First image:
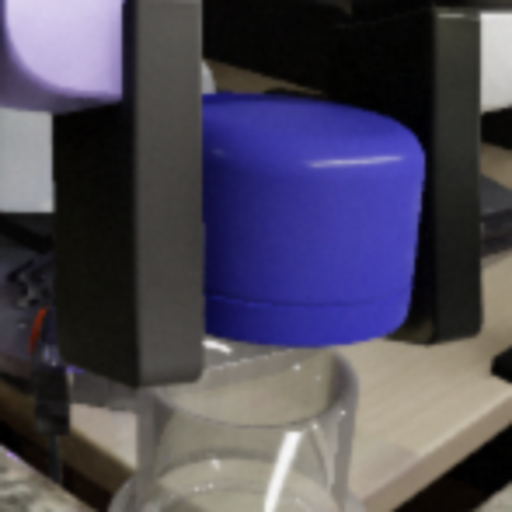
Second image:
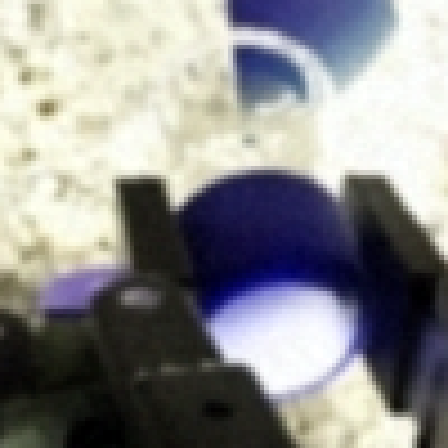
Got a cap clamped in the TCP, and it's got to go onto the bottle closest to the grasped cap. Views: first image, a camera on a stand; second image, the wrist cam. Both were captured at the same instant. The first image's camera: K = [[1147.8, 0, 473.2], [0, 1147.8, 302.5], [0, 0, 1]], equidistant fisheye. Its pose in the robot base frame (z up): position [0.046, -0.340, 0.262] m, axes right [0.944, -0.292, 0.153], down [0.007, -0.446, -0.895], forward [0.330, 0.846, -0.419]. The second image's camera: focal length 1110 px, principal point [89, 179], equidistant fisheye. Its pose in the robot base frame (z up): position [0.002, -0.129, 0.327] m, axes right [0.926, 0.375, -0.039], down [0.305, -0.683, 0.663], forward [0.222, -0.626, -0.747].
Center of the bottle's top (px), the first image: [249, 374]
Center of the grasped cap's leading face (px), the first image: [269, 296]
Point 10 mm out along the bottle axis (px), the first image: [255, 294]
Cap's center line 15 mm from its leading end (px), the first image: [284, 159]
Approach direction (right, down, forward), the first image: [-0.15, 0.89, 0.42]
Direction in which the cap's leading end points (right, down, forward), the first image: [-0.16, 0.94, 0.31]
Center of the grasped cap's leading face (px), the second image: [255, 248]
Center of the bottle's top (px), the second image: [248, 190]
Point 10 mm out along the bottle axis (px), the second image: [252, 235]
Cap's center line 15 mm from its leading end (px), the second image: [271, 316]
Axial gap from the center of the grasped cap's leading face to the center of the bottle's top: 10.7 mm
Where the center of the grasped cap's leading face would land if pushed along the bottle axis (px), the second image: [250, 200]
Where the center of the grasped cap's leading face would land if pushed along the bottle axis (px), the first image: [262, 382]
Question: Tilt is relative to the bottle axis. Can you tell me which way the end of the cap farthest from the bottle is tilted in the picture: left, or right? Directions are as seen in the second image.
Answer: Right
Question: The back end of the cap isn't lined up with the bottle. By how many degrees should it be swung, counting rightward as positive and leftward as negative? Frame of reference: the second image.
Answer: -5.4°
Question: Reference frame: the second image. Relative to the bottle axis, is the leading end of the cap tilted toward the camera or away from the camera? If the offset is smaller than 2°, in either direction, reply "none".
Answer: Away
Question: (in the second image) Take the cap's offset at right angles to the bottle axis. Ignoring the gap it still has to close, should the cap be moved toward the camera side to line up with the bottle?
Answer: Yes
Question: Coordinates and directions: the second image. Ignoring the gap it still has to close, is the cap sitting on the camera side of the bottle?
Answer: No
